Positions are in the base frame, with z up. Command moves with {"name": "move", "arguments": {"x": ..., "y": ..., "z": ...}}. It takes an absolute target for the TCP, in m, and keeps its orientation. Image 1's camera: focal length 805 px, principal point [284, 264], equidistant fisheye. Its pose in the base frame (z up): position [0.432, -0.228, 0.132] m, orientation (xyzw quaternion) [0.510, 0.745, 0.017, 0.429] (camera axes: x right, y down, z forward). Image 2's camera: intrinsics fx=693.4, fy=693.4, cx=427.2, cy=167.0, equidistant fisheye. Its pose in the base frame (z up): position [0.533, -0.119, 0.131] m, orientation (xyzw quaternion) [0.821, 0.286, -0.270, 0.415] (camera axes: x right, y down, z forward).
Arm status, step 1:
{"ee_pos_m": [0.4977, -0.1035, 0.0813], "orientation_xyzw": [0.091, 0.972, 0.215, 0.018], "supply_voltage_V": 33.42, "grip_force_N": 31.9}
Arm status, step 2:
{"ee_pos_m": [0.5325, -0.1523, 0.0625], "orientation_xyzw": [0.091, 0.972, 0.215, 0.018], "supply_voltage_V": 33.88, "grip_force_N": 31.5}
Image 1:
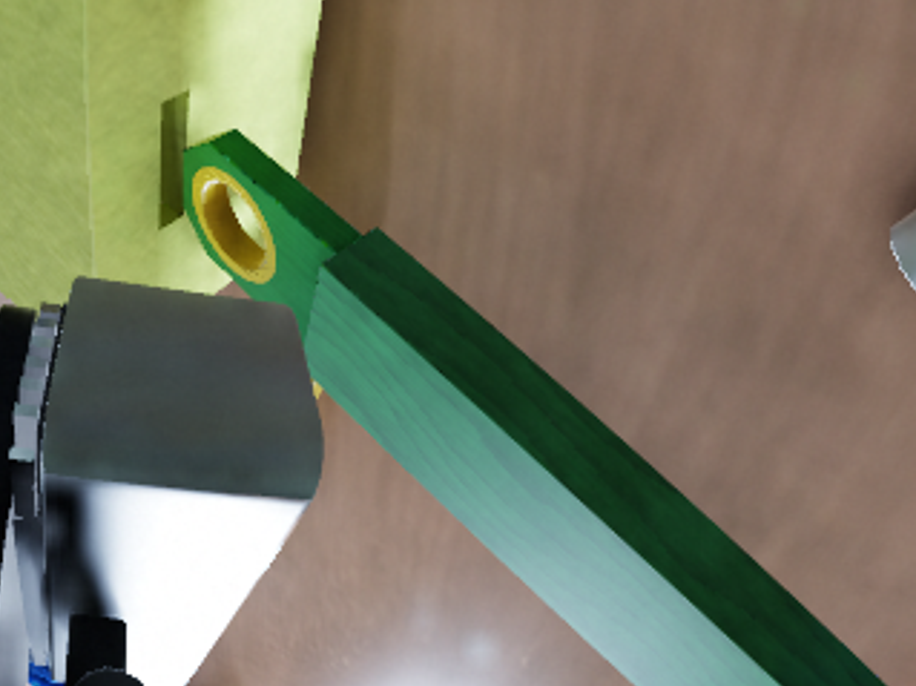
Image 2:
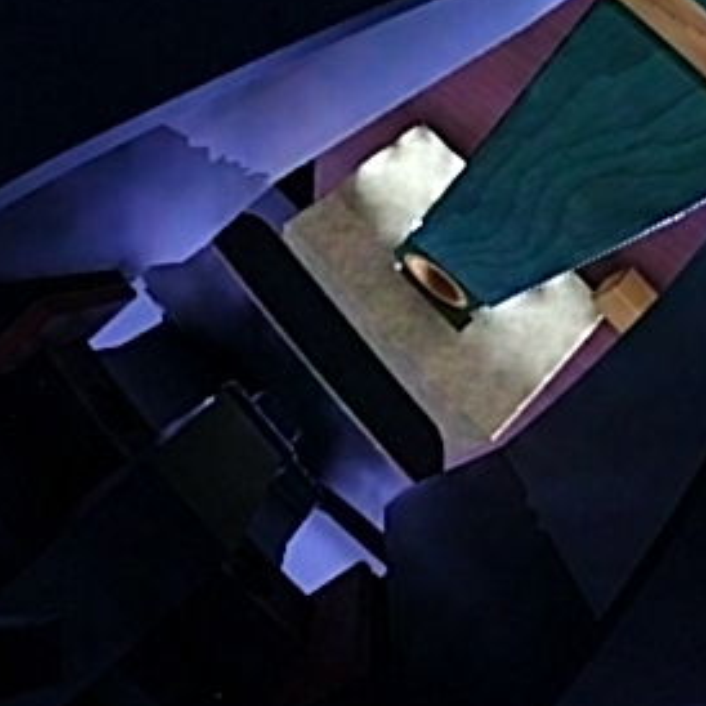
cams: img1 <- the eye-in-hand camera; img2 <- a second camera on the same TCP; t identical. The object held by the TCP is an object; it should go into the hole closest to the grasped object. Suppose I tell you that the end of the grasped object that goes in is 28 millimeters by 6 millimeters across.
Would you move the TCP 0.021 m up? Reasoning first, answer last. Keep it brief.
Now at [0.5325, -0.1523, 0.0625]
Move by [0.0000, 0.0000, 0.0210]
x: 0.5325 + 0.0000 = 0.5325
y: -0.1523 + 0.0000 = -0.1523
z: 0.0625 + 0.0210 = 0.0835
Answer: {"name": "move", "arguments": {"x": 0.5325, "y": -0.1523, "z": 0.0835}}
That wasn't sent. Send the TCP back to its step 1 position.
{"name": "move", "arguments": {"x": 0.4977, "y": -0.1035, "z": 0.0813}}
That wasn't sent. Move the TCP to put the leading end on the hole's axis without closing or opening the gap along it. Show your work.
Now at [0.5325, -0.1523, 0.0625]
Move by [0.0025, 0.0000, -0.0018]
x: 0.5325 + 0.0025 = 0.5350
y: -0.1523 + 0.0000 = -0.1523
z: 0.0625 - 0.0018 = 0.0607
Answer: {"name": "move", "arguments": {"x": 0.5350, "y": -0.1523, "z": 0.0607}}
